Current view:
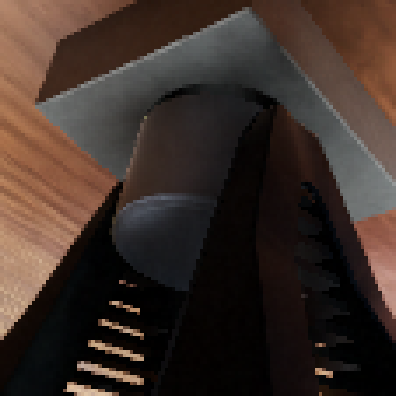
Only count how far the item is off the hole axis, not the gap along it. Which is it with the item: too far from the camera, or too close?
Too close to the camera, 2.0 mm.

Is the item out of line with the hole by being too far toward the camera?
Yes

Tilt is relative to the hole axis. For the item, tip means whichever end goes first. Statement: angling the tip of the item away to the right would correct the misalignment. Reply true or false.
false

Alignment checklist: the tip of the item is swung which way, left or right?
right

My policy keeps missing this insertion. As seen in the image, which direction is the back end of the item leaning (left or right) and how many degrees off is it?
Left, 3.9 degrees

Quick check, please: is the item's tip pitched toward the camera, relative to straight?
No
